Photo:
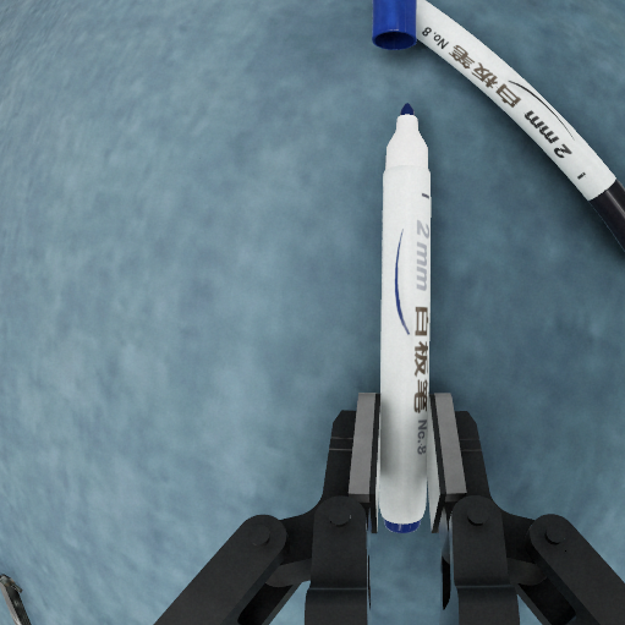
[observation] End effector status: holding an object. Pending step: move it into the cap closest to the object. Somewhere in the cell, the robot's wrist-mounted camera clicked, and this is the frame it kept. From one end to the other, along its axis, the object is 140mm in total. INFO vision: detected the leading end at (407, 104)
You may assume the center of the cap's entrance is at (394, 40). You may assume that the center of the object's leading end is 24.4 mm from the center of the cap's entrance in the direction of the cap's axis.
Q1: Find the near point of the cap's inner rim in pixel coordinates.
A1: (394, 31)
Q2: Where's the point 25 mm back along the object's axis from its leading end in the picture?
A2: (407, 170)
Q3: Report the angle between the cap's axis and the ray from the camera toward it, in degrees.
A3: 60.0
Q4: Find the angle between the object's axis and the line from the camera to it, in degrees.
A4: 58.9
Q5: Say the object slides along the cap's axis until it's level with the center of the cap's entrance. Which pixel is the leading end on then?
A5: (407, 43)
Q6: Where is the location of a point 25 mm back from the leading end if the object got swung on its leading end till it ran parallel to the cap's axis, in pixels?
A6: (407, 174)
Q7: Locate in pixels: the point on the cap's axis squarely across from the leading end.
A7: (393, 101)
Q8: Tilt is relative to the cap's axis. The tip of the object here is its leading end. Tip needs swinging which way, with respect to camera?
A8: Toward the camera.
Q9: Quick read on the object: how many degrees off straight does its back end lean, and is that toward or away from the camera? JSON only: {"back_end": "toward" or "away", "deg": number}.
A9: {"back_end": "toward", "deg": 10.0}
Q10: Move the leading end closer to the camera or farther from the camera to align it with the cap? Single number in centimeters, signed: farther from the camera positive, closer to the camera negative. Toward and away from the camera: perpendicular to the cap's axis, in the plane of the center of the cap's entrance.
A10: -0.2
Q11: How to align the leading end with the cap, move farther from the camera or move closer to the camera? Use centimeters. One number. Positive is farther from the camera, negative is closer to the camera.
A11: -0.2
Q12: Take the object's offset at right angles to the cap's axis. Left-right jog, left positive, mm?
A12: 4 mm
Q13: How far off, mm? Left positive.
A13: -4 mm
